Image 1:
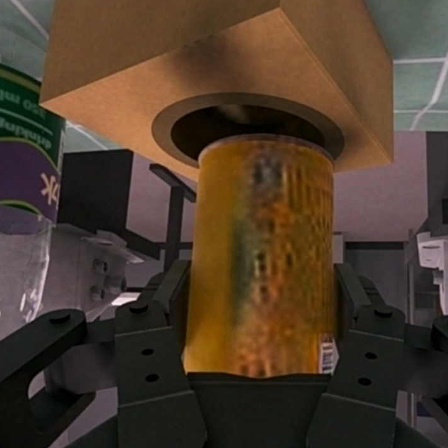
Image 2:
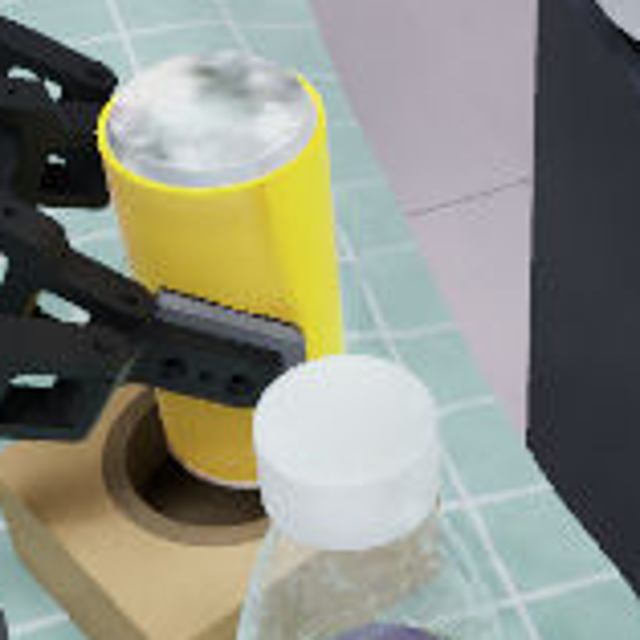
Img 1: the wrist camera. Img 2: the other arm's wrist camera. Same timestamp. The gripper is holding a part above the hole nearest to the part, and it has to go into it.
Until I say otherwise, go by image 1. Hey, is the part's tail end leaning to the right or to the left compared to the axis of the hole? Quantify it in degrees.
0°

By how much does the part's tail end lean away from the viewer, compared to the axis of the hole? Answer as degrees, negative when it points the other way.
0

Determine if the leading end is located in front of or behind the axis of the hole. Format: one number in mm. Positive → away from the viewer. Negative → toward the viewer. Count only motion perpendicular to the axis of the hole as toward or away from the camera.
+9.0

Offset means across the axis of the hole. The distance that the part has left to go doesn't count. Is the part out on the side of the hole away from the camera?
Yes

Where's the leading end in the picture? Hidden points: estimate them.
[267, 164]

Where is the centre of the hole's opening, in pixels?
[249, 145]

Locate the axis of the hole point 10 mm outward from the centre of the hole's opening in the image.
[247, 172]

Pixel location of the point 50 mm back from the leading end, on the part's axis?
[261, 298]

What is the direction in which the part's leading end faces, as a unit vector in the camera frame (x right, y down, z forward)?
[0.03, -0.98, 0.18]

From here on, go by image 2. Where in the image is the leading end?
[258, 418]

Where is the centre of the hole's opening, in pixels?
[227, 448]

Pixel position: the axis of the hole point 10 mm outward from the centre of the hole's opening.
[222, 423]

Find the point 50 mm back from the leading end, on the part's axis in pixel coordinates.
[236, 280]

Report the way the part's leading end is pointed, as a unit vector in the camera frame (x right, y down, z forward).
[0.00, 0.68, 0.73]

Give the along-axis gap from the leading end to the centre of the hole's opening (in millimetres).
2.9 mm

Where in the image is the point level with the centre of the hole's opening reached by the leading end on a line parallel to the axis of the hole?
[259, 426]

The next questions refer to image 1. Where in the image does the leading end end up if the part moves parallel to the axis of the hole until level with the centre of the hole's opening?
[267, 156]
